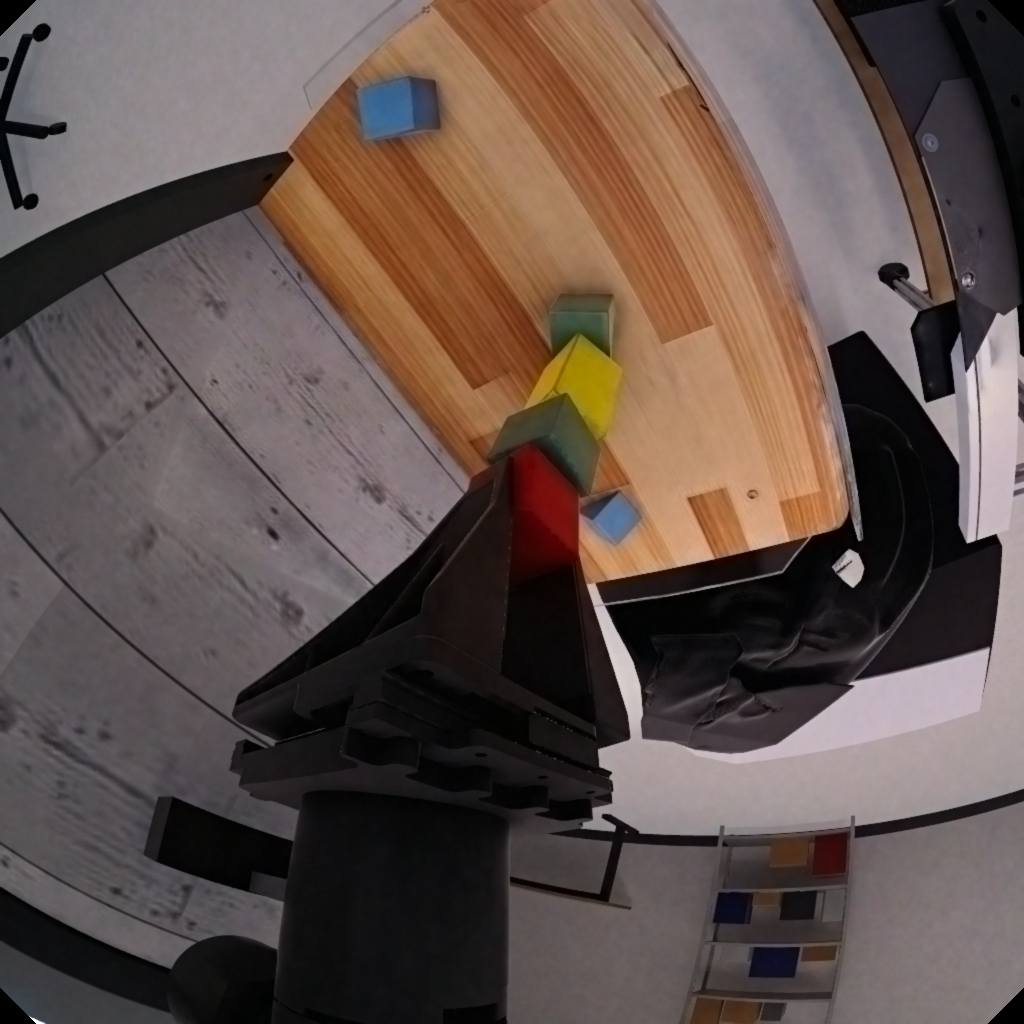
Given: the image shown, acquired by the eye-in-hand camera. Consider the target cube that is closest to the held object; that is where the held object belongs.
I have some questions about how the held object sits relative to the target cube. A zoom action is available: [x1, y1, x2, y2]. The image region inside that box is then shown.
[430, 380, 660, 610]
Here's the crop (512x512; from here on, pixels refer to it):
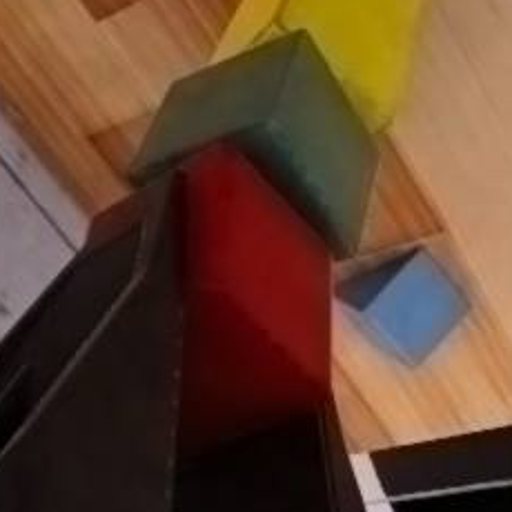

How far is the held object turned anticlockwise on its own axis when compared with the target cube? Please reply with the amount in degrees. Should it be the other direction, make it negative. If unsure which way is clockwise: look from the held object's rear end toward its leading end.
5

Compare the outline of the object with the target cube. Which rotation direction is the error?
Counterclockwise

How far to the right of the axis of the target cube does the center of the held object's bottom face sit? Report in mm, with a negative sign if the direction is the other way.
-3

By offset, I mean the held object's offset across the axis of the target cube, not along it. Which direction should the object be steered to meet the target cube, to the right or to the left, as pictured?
It should be steered to the right.

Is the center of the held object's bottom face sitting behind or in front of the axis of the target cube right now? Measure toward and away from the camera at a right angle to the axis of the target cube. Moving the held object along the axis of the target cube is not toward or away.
Behind

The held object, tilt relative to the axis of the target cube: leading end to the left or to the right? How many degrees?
10 degrees left

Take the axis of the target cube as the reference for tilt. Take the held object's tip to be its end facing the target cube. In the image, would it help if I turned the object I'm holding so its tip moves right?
Yes

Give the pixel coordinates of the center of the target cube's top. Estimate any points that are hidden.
[239, 216]

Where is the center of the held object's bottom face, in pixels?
[211, 238]

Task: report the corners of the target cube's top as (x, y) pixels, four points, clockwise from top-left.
[118, 175], [269, 117], [361, 259], [213, 301]

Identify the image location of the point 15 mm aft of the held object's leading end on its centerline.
[202, 307]

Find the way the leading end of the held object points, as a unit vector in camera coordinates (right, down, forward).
[0.10, -0.72, 0.69]

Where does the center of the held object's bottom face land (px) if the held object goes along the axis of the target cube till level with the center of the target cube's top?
[219, 218]

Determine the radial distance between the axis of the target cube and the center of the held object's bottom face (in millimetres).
4
